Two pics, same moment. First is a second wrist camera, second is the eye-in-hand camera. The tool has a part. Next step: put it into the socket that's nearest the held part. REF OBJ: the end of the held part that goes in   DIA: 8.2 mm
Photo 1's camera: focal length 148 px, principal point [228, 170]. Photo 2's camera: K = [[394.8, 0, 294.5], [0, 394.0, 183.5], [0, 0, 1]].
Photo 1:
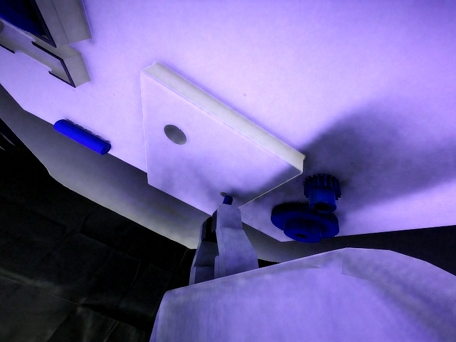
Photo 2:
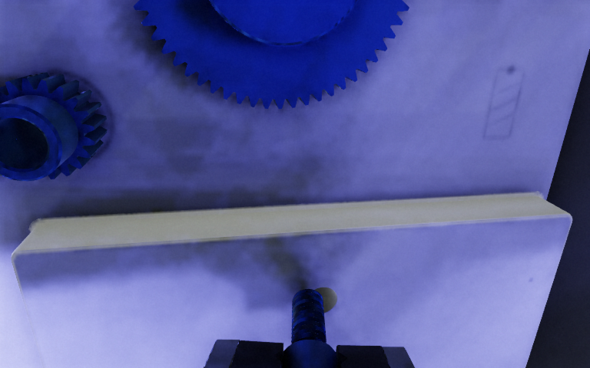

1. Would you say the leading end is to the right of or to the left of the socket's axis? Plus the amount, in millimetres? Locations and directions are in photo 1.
5.0 mm right
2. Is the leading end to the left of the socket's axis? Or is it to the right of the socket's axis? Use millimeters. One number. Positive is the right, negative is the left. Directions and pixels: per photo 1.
5.0
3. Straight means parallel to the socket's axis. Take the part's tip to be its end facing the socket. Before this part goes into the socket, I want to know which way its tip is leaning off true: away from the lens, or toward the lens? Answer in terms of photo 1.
Away from the lens
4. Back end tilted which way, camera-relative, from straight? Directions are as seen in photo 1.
Toward the camera.
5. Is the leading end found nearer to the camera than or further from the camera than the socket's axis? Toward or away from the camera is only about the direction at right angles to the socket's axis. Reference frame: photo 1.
Nearer
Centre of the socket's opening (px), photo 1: [224, 194]
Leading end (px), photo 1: [228, 198]
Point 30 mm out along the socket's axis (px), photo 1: [213, 223]
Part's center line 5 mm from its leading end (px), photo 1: [227, 202]
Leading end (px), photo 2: [307, 299]
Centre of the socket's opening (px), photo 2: [321, 300]
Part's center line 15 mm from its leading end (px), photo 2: [308, 342]
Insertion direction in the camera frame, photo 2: [-0.17, -0.38, 0.91]
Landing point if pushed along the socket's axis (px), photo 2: [305, 291]
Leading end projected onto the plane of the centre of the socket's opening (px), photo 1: [230, 195]
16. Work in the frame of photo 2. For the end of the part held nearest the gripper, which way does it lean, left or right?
left
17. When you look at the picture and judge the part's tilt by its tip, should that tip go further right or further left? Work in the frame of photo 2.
The tip should go further left.
